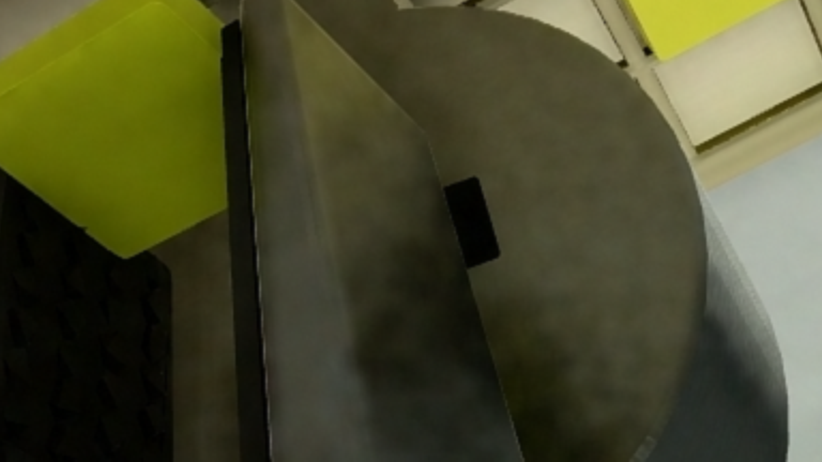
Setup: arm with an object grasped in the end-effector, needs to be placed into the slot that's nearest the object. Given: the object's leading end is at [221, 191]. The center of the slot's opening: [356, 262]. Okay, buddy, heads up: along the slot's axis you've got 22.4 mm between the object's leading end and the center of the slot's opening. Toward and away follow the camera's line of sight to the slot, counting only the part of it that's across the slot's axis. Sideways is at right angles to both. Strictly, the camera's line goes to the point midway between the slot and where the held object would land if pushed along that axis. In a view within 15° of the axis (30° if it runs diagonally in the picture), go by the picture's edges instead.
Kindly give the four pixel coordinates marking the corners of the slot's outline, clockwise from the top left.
[228, 266], [477, 175], [501, 256], [236, 348]
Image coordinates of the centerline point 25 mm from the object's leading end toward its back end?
[50, 46]
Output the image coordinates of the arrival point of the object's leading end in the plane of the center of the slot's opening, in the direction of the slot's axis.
[322, 306]
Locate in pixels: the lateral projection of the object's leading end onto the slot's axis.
[259, 144]
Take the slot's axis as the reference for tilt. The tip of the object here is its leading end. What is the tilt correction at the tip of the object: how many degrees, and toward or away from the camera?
5.8° away from the camera
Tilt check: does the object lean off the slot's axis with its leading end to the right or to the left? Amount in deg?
right, 7.1 deg
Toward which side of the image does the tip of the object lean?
Right
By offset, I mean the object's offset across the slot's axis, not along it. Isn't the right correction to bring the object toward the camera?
No
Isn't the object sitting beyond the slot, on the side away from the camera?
No
